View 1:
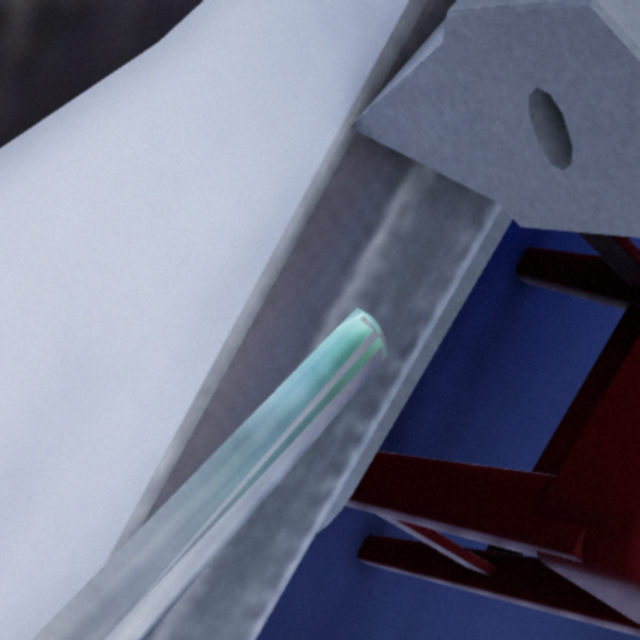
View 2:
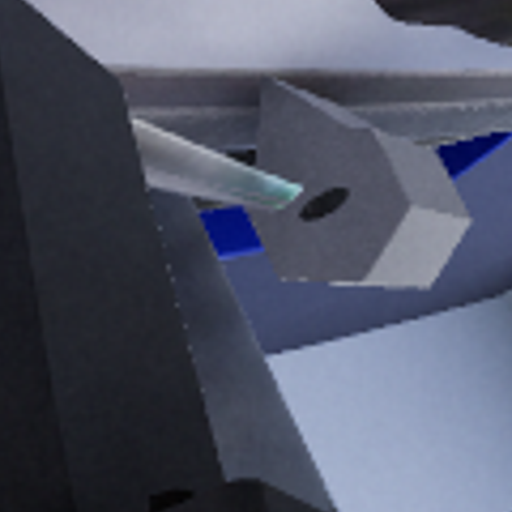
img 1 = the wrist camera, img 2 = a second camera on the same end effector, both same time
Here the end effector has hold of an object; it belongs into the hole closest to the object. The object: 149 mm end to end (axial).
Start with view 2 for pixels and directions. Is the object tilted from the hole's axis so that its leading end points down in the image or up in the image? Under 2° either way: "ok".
ok

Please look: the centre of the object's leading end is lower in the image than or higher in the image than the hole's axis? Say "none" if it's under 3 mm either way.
none

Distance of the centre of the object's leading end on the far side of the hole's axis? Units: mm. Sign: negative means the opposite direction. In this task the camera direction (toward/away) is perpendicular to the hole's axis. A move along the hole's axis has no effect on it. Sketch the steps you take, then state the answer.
View 2: leading end at [284, 199], hole at [324, 204]
View 1: leading end at [376, 327], hole at [550, 130]
Let g be the gap along the axis, d the offset away from view 2's camera, and s the offset downward in view 2
s ≈ 0.6 mm
In view 2 it looks 6.7 mm out along the axis: 0.36 g + 0.93 d = 6.7
In view 1 it looks 22.4 mm out along the axis: 0.81 g + 0.58 d - 0.08 s = 22.4
Solving: g = 31.2 mm, d = -4.9 mm
=> -4.9

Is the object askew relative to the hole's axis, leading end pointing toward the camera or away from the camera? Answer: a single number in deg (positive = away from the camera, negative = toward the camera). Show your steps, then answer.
If it were straight, the object would be seen about 23° from end-on
It's seen about 27° from end-on
Its tail end leans 27 - 23 = 4° away from the camera, so its leading end points toward the camera
=> -4
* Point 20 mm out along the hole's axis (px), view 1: [429, 267]
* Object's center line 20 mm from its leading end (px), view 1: [247, 469]
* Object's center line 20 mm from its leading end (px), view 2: [229, 183]
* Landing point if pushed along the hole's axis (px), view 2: [346, 212]
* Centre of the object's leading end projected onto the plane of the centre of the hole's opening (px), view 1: [572, 105]
